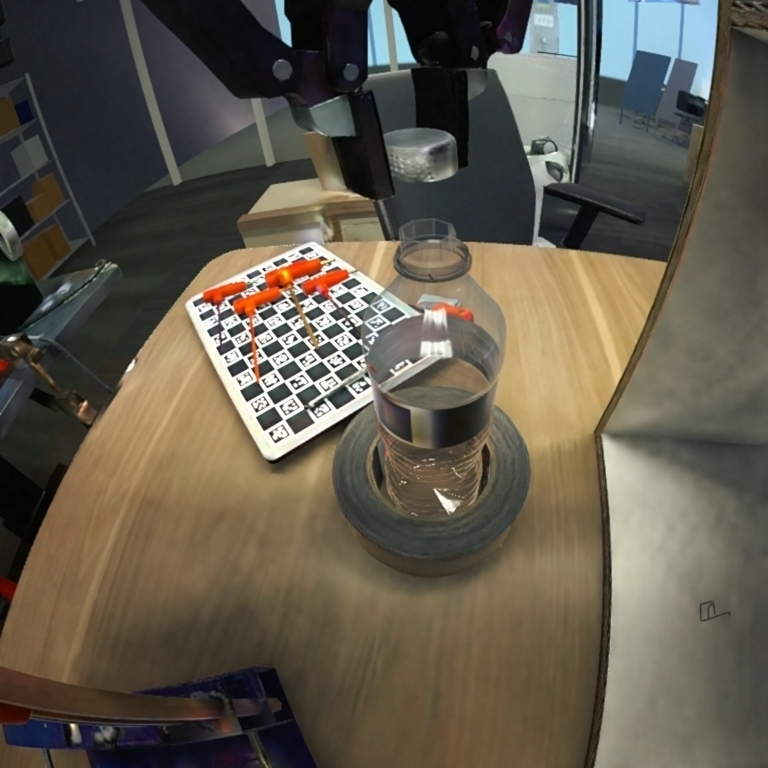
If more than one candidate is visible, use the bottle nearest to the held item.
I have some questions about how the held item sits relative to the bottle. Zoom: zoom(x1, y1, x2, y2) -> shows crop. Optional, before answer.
zoom(300, 100, 490, 290)
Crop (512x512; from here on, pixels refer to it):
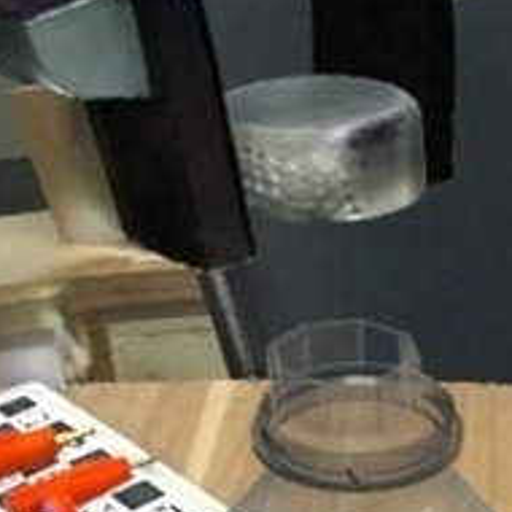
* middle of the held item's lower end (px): [321, 182]
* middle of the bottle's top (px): [341, 351]
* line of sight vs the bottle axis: 63 degrees
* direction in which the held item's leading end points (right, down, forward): [0.10, 0.60, 0.79]
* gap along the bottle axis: 23 mm
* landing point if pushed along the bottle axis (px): [330, 342]
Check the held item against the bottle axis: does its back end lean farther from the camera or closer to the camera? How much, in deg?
closer, 4 degrees
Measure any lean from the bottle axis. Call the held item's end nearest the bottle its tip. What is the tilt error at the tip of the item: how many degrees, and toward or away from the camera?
4° away from the camera
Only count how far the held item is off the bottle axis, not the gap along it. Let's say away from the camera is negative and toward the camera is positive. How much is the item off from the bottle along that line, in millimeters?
-3 mm
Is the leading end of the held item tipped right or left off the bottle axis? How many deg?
0 degrees
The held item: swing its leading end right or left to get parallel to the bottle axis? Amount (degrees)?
0 degrees
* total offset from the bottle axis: 3 mm
